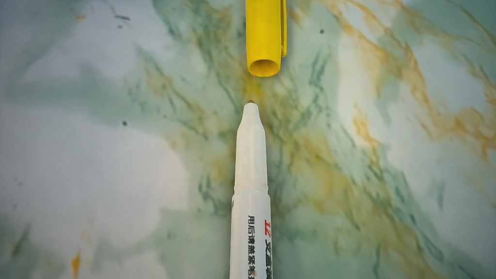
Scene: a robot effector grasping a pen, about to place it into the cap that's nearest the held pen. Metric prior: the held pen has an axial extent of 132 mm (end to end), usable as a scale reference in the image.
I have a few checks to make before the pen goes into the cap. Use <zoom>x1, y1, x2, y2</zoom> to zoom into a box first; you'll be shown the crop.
<zoom>180, 30, 350, 200</zoom>
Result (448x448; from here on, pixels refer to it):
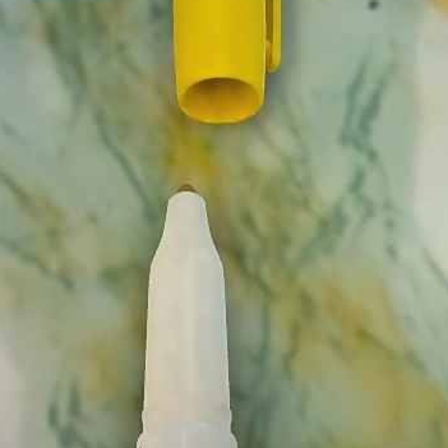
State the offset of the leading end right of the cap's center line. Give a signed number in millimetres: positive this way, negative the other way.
-4
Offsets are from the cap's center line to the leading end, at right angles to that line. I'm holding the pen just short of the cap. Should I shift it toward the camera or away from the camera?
I should shift it away from the camera.
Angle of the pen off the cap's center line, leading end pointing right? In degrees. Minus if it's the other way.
-0.1
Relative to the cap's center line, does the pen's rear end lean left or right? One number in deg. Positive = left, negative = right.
-0.1
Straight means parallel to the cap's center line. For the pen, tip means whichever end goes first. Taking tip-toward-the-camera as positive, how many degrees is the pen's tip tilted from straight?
-7.1 degrees
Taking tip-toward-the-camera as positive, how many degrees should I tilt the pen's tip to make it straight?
7.1 degrees
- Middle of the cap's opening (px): (220, 100)
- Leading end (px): (186, 185)
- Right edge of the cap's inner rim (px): (258, 100)
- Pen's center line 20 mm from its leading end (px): (186, 334)
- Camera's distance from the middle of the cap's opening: 14.9 cm
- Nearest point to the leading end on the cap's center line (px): (222, 201)
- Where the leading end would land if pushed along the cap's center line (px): (186, 83)
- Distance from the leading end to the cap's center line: 6 mm
